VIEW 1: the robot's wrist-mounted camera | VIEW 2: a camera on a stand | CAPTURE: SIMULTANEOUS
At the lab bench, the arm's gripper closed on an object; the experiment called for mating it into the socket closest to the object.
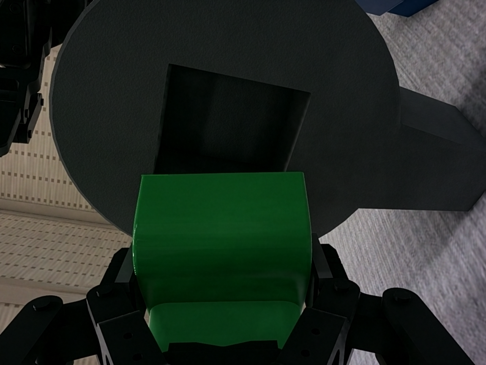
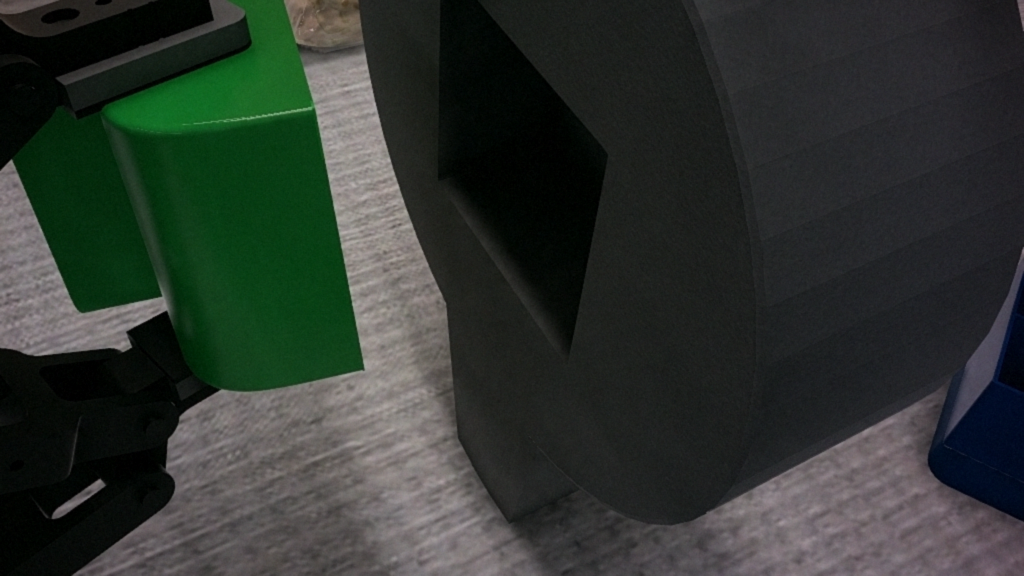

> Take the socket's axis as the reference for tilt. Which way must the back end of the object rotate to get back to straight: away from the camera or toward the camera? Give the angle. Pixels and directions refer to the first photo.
Toward the camera, 13°
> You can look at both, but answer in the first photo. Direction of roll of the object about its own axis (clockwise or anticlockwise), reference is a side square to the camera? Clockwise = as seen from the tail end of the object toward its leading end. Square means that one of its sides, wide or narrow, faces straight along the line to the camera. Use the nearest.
Anticlockwise
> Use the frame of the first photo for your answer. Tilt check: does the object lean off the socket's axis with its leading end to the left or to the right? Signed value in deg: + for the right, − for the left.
0
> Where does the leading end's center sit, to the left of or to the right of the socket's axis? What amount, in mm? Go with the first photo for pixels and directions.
0.6 mm left
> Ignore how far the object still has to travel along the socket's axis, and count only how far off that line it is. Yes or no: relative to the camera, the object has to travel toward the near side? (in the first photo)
Yes
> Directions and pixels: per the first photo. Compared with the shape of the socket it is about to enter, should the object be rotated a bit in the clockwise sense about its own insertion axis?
Yes
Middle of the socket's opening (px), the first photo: (227, 141)
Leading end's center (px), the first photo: (224, 221)
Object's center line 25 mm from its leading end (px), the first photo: (224, 272)
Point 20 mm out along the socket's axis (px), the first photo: (226, 164)
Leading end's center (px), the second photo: (320, 169)
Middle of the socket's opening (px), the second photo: (506, 170)
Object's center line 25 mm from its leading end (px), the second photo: (202, 192)
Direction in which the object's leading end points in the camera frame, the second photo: [0.96, -0.21, 0.19]
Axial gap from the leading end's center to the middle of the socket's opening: 34.7 mm
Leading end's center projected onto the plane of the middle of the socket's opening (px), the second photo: (462, 124)
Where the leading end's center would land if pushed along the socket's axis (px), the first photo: (225, 176)
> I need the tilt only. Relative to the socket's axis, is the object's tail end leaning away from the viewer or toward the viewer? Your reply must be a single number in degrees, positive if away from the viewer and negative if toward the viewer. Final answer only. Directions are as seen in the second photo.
11
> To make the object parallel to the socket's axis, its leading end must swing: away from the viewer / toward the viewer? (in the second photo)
Away
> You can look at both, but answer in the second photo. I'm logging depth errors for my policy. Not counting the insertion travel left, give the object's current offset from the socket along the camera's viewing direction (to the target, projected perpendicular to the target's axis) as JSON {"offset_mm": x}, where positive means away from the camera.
{"offset_mm": 16.3}
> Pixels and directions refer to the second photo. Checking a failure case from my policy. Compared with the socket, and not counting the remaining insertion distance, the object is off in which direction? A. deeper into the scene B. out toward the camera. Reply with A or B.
A
